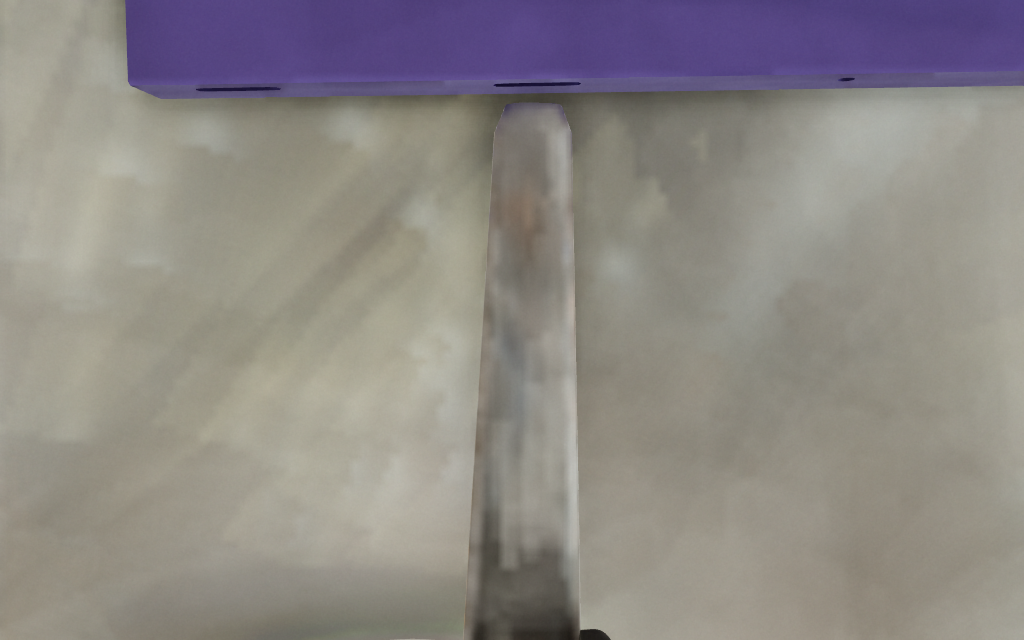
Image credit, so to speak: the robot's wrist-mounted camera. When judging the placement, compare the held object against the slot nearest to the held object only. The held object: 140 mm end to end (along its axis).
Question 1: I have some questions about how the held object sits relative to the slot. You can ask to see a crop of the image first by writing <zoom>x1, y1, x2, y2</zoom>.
<zoom>370, 0, 730, 360</zoom>
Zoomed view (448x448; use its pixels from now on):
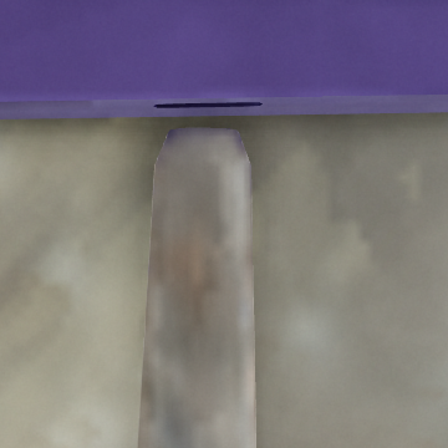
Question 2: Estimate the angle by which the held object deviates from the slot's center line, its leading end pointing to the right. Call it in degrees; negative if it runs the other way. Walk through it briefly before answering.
Leading end at (203, 129)
30 mm back along its center line: (197, 390)
If it were straight, that would be at (204, 392)
The difference has a component of 6.6 px to the left
At about 8.84 px/mm, that's 6.6 / 8.84 = 0.7 mm
Its rear end leans asin(0.7 / 30) = 1° that way, so its leading end points to the right
So: +1
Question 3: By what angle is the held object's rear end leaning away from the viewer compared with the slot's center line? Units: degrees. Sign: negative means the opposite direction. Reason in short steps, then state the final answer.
If it were straight, the held object would be seen about 79° from end-on
It's seen about 69° from end-on
Its rear end leans 79 - 69 = 10° toward the viewer, so its leading end points away from the viewer
So: -10
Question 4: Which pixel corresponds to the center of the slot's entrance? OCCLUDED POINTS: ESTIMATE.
(207, 105)
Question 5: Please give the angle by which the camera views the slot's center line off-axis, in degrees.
78
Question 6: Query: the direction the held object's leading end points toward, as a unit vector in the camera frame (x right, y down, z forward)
[0.02, -0.99, 0.13]
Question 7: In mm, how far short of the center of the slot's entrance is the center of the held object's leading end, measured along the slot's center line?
2.4 mm
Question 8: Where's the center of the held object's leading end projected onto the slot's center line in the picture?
(208, 127)
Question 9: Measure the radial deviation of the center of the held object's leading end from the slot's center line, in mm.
1.7
